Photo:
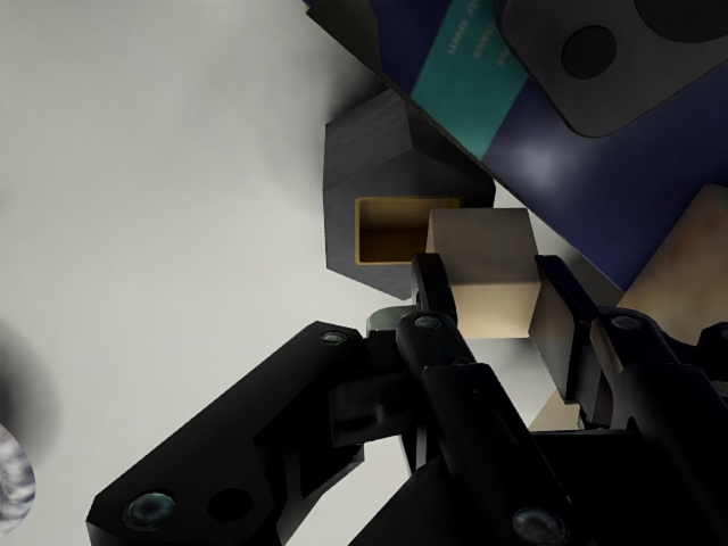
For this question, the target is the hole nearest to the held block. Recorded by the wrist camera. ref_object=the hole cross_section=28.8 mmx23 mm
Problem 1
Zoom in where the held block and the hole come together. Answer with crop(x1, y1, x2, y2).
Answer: crop(290, 40, 700, 450)
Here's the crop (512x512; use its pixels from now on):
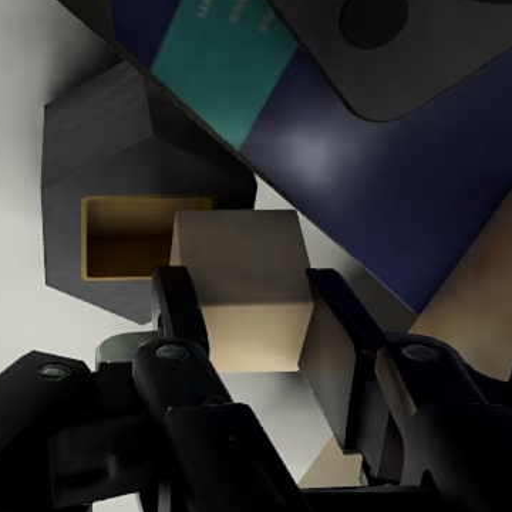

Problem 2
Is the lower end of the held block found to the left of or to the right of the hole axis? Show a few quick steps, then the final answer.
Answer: Leading end at (229, 244), hole at (147, 239)
Gap along the axis ≈ 5.9 mm
Pushed straight in, it lands at (225, 229)
Its miss has a component of 79.3 px to the right
Scale that way ≈ 4.28 px/mm
Offset = 79.3 / 4.28 = 18.5 mm
Final answer: right

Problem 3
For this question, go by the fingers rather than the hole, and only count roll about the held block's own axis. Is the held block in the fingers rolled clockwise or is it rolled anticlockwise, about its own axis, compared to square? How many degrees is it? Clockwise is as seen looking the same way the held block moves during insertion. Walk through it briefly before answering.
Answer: Across its leading end, its midline runs from (170, 244) to (288, 243)
Square in the fingers, that would run from (170, 245) to (288, 242)
So it's rolled about 1° clockwise
Final answer: clockwise, 1°

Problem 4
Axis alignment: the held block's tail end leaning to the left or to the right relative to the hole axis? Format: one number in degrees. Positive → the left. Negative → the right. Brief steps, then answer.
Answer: Leading end at (229, 244)
20 mm back along its center line: (243, 308)
If it were straight, that would be at (244, 301)
The difference has a component of 1.9 px to the left
At about 4.81 px/mm, that's 1.9 / 4.81 = 0.4 mm
Its tail end leans asin(0.4 / 20) = 1° that way, so its leading end points to the right
Final answer: 1

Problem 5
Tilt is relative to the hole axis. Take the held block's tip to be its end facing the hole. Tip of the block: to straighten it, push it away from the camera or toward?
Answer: Away

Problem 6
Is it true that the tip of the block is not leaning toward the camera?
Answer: No

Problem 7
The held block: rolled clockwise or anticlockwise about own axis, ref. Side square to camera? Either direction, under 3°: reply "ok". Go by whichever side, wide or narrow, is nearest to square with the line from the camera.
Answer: clockwise
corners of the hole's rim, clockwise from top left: (85, 199), (212, 197), (203, 275), (86, 277)
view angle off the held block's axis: 44°
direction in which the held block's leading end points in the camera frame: [-0.03, -0.72, 0.70]
